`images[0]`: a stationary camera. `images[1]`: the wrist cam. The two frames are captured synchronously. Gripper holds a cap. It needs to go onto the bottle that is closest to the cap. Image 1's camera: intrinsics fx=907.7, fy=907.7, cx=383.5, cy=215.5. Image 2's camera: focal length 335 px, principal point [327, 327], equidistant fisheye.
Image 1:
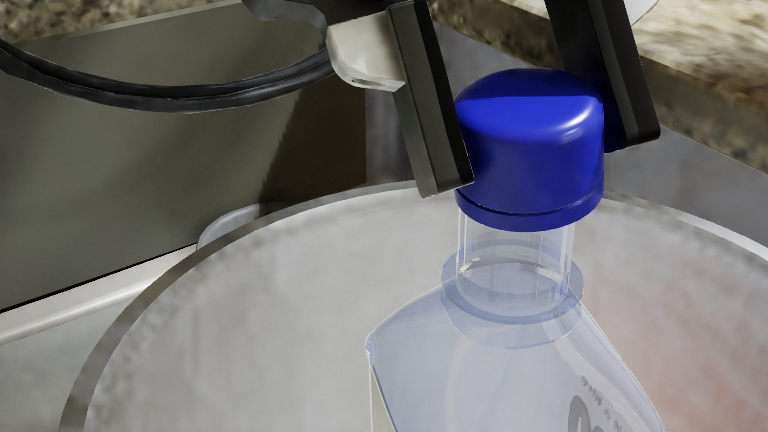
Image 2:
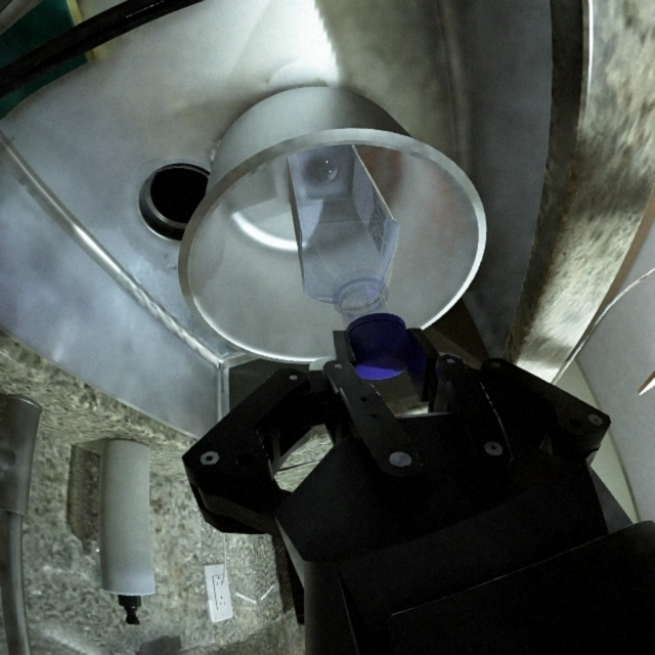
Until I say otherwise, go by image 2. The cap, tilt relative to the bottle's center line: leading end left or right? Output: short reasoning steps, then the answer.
Leading end at [375, 330]
20 mm back along its center line: [380, 365]
If it were straight, that would be at [385, 363]
The difference has a component of 5.1 px left
At about 2.04 px/mm, that's 5.1 / 2.04 = 2.5 mm
Its back end leans asin(2.5 / 20) = 7° that way, so its leading end points right
Final answer: Right

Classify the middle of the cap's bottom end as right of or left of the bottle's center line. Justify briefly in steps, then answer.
Leading end at [375, 330], bottle at [369, 327]
Gap along the axis ≈ 2.7 mm
Pushed straight on, it lands at [374, 326]
Its miss has a component of 5.0 px right
Scale that way ≈ 1.9 px/mm
Offset = 5.0 / 1.9 = 2.6 mm
Final answer: Right

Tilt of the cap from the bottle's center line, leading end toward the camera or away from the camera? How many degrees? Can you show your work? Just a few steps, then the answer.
If it were straight, the cap would be seen about 57° from end-on
It's seen about 58° from end-on
Its back end leans 58 - 57 = 1° away from the camera, so its leading end points toward the camera
Final answer: Toward, 1°
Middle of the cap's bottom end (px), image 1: [528, 187]
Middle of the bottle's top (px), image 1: [517, 201]
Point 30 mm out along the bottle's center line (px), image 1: [525, 70]
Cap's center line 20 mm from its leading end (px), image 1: [524, 105]
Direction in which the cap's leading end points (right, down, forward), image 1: [0.12, 0.81, 0.58]
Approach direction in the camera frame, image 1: [0.02, 0.85, 0.52]
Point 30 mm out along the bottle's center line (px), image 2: [384, 378]
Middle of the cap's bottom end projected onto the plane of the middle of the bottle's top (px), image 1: [527, 198]
